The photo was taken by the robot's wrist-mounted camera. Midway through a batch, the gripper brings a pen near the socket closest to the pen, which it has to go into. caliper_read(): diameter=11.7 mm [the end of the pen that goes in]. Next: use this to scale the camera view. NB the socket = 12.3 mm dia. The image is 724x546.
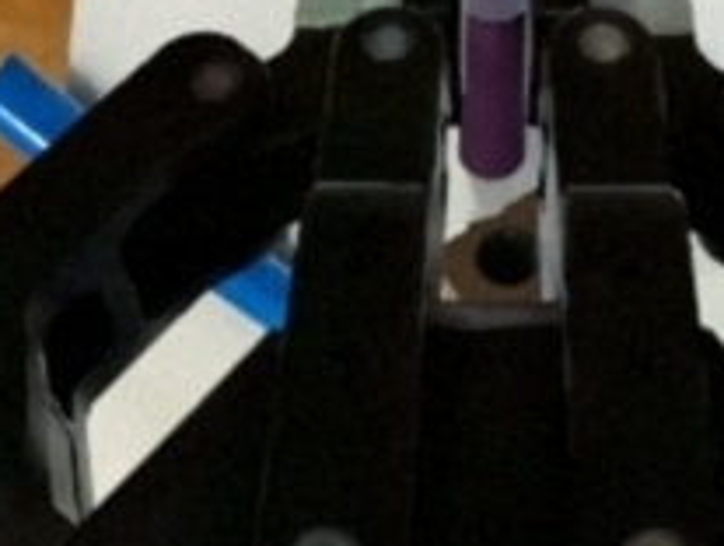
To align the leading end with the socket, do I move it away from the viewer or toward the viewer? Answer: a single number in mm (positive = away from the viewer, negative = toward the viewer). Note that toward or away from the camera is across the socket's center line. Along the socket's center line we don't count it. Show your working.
Leading end at [490, 207], socket at [507, 256]
Gap along the axis ≈ 28.5 mm
Pushed straight in, it lands at [505, 269]
Its miss has a component of 11.4 px toward the viewer
Scale that way ≈ 4.54 px/mm
Offset = 11.4 / 4.54 = 2.5 mm
Final answer: 2.5

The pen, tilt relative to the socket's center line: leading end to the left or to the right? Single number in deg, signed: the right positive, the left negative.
-8

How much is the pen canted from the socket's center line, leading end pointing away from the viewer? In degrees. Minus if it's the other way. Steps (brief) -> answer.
Leading end at [490, 207]
30 mm back along its center line: [492, 99]
If it were straight, that would be at [471, 124]
The difference has a component of 22.1 px away from the viewer
At about 5.34 px/mm, that's 22.1 / 5.34 = 4.1 mm
Its back end leans asin(4.1 / 30) = 8° that way, so its leading end points toward the viewer
Final answer: -8

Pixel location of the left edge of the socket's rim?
[477, 263]

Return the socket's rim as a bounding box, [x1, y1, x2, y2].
[477, 229, 538, 284]

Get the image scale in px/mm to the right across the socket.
5.0
